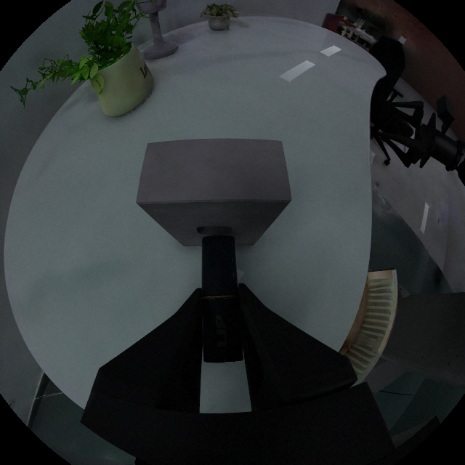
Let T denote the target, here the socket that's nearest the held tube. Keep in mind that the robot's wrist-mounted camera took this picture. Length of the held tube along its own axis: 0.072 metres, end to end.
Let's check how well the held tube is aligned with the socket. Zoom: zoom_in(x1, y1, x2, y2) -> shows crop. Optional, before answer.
zoom_in(130, 180, 320, 370)
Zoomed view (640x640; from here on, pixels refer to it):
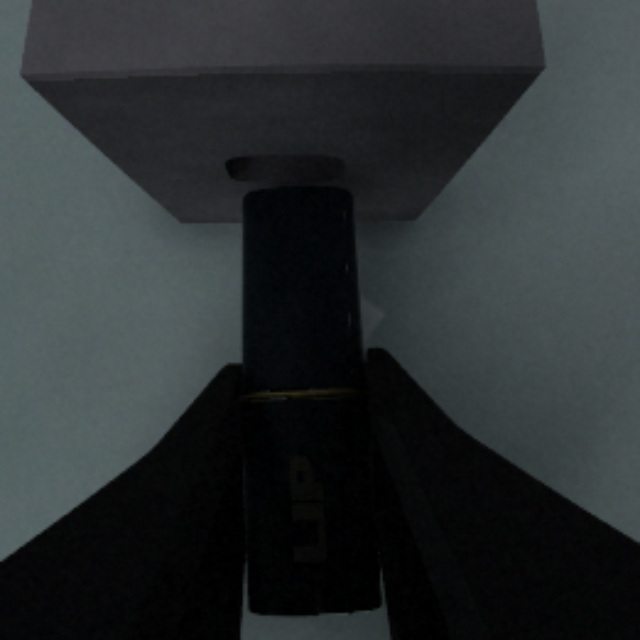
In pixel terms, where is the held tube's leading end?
[298, 208]
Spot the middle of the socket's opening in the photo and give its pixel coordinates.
[285, 169]
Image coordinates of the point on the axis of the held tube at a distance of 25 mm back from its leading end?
[302, 335]
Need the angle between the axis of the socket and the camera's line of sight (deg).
76
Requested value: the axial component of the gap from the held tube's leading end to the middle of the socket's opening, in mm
6.4
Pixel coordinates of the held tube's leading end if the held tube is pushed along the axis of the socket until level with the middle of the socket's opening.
[298, 175]
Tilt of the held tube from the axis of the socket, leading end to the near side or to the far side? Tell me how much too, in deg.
15 degrees to the far side
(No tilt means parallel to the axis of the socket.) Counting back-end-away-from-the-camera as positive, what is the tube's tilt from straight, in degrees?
-15 degrees
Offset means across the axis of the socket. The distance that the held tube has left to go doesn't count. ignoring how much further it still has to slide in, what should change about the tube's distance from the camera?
make it closer
